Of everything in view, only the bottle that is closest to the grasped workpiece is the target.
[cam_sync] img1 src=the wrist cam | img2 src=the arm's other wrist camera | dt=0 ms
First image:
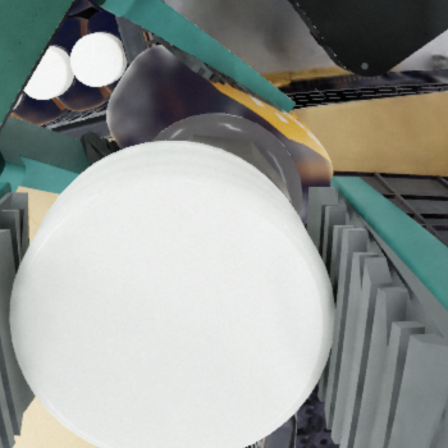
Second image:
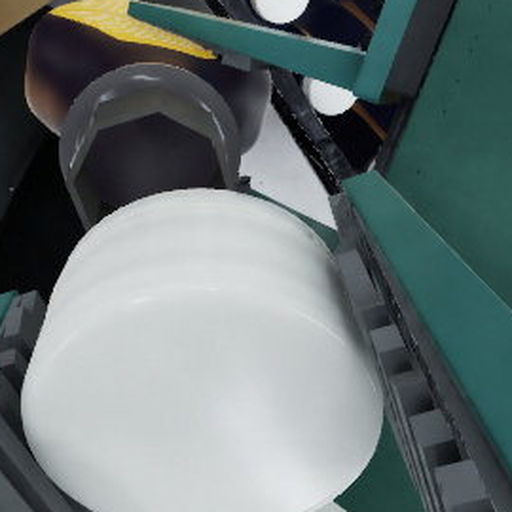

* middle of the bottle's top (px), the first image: [213, 225]
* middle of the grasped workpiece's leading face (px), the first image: [172, 273]
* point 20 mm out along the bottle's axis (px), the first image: [208, 265]
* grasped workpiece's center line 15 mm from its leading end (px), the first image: [172, 324]
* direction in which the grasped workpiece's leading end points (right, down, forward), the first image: [-0.04, -0.32, 0.95]
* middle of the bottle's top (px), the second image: [151, 188]
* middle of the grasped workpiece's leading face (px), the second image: [200, 313]
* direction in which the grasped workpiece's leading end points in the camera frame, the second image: [0.02, -0.48, 0.88]
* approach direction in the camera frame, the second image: [-0.08, -0.43, 0.90]
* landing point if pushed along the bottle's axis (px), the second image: [182, 202]
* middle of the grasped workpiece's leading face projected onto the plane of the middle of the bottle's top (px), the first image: [191, 201]
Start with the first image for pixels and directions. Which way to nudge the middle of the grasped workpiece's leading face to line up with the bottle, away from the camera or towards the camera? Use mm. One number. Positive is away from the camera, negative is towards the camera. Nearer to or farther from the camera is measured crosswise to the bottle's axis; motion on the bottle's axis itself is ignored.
4.0
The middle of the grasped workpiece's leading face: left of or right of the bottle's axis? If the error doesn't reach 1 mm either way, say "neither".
left
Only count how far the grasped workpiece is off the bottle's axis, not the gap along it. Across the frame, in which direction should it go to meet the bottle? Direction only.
right
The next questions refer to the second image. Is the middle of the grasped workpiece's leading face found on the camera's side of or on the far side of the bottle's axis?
far side
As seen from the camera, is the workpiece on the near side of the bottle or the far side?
far
